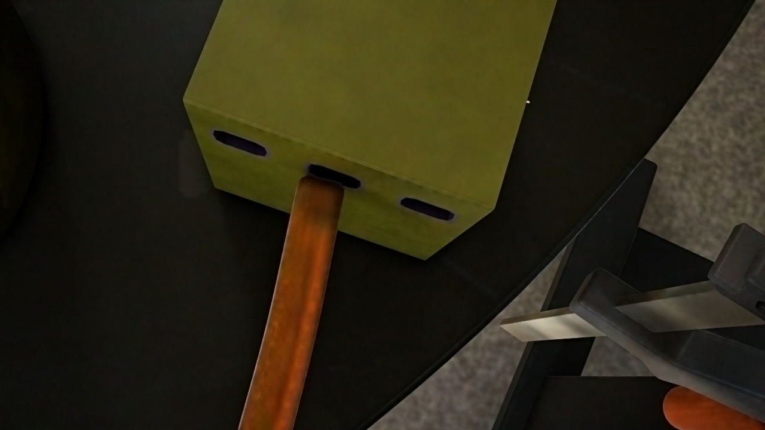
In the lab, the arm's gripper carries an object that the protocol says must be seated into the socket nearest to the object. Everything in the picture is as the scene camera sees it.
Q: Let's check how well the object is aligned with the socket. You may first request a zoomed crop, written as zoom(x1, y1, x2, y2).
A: zoom(170, 90, 430, 350)
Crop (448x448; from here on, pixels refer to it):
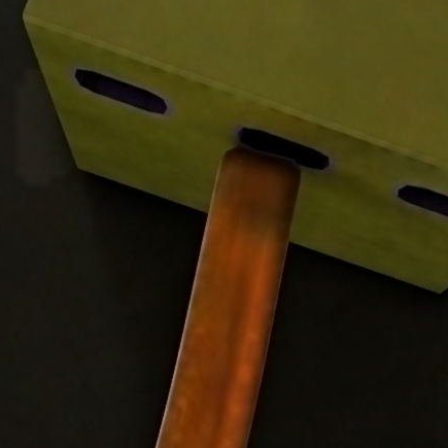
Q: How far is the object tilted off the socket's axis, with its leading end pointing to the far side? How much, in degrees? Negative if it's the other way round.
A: 3
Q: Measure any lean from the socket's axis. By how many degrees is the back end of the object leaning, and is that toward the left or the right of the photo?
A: 6°, toward the right.
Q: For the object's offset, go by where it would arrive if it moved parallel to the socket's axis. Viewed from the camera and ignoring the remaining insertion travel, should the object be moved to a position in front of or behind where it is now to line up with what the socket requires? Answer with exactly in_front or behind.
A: in_front
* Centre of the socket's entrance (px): [283, 149]
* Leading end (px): [263, 155]
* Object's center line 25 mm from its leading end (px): [215, 366]
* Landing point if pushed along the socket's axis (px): [266, 148]
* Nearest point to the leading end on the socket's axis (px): [281, 156]
